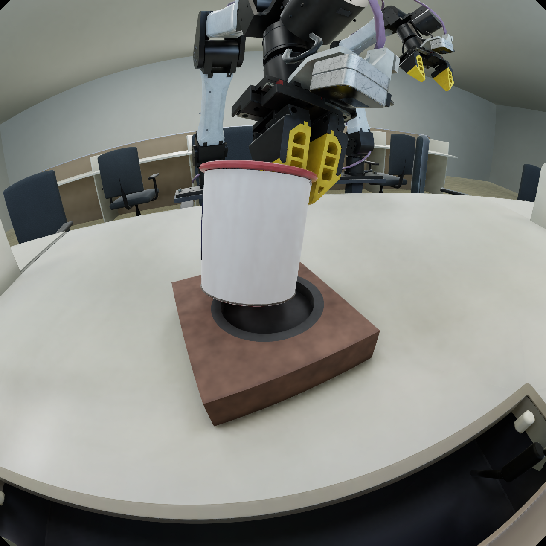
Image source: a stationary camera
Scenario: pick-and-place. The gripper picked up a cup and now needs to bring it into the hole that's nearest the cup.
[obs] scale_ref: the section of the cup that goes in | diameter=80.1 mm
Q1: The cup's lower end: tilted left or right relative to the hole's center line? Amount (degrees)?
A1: Left, 9°
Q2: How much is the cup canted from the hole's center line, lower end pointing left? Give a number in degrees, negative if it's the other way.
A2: 9
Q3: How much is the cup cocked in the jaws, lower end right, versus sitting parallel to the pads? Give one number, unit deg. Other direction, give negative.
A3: 0
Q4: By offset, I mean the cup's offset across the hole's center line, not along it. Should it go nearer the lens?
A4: Yes
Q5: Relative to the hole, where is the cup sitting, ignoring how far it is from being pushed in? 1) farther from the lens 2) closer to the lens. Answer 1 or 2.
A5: 1
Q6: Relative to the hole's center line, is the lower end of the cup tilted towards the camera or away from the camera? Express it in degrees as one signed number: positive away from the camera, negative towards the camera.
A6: -15
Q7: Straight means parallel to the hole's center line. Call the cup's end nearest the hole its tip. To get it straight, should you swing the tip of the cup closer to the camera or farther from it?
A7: farther
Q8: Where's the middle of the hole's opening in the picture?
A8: (267, 300)
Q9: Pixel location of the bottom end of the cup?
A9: (248, 288)
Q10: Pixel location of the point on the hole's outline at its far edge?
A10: (263, 276)
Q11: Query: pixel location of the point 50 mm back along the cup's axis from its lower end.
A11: (253, 229)
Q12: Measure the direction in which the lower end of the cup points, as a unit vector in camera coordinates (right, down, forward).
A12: [-0.10, 0.96, 0.27]
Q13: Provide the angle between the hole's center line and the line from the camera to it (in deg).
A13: 53°
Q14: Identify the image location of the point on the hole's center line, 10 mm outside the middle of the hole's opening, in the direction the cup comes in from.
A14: (266, 291)
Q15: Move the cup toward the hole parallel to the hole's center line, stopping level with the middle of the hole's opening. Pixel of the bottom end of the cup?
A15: (249, 300)
